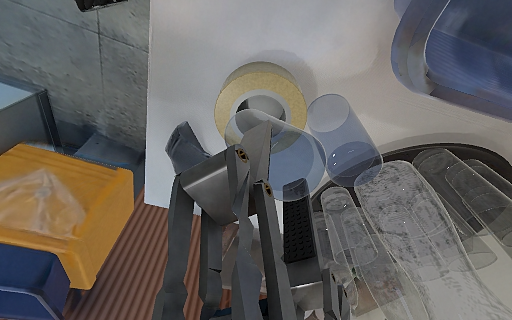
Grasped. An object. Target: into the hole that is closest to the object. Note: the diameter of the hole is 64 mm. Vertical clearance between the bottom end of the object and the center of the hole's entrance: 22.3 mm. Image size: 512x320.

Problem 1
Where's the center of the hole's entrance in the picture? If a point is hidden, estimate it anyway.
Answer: (260, 119)

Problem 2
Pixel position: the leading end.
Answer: (249, 135)

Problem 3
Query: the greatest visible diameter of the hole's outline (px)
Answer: 51 px

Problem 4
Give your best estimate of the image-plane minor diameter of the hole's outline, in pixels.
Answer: 45 px

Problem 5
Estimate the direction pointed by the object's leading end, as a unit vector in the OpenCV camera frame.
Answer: [-0.29, -0.31, 0.91]

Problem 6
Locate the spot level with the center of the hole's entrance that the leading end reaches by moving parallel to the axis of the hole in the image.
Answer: (250, 125)

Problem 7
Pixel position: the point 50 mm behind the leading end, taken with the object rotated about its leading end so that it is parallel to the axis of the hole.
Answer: (247, 161)

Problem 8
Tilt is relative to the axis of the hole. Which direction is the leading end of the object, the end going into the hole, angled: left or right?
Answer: left

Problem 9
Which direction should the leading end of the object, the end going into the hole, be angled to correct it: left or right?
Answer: right

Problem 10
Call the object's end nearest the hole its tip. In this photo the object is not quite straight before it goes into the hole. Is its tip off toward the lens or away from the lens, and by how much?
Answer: Away from the lens, 21°

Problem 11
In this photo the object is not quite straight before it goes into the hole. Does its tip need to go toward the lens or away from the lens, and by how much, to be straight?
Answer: Toward the lens, 21°

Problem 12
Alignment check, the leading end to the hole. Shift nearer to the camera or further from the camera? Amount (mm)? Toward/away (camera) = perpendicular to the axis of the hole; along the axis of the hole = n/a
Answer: nearer, 9.9 mm
